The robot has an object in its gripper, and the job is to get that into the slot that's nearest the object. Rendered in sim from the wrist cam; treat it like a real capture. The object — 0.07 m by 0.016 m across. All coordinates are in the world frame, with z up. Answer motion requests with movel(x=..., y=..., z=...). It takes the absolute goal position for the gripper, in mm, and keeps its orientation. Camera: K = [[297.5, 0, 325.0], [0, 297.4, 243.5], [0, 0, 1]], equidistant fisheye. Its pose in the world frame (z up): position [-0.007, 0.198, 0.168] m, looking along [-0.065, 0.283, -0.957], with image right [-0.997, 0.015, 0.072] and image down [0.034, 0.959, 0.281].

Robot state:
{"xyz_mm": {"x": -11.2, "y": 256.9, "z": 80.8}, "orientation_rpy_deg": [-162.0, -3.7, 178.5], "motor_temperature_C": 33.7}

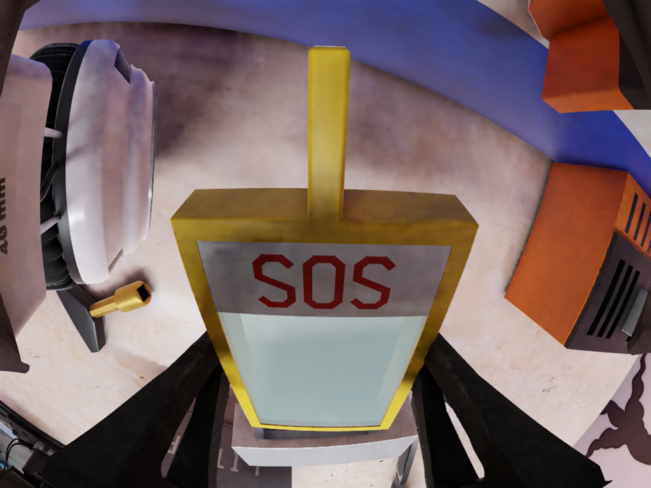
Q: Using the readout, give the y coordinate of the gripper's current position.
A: 256.9
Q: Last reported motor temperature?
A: 33.7 C
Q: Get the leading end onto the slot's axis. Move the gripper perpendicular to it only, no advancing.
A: movel(x=-8.6, y=255.5, z=76.8)
